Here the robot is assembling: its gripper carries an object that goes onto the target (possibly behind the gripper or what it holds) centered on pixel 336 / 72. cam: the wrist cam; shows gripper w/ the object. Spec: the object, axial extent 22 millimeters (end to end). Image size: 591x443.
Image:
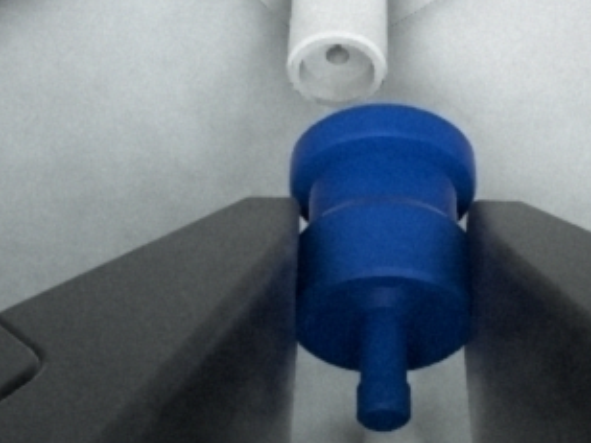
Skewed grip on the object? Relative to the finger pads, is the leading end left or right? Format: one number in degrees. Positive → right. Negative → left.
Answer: 0

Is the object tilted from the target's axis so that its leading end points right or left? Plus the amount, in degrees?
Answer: 0°

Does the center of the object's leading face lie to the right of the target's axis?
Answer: Yes

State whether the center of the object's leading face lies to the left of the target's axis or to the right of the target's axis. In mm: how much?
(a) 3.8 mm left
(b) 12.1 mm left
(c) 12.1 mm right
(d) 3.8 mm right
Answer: d

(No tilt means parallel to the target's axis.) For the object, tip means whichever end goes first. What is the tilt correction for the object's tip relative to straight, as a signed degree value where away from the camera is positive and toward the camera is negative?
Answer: +6°

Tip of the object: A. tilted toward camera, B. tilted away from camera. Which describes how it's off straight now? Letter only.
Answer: A

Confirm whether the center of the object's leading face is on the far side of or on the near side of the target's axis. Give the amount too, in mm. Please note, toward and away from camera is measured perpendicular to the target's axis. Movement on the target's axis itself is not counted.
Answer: Far side, 2.4 mm

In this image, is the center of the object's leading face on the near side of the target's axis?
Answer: No

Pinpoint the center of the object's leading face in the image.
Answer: (382, 161)

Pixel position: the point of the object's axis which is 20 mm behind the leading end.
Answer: (383, 392)

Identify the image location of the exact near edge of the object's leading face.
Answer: (385, 99)

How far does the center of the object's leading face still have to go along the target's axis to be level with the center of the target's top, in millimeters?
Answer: 7.7 mm

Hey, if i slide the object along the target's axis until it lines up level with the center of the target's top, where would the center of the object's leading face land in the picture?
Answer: (382, 95)
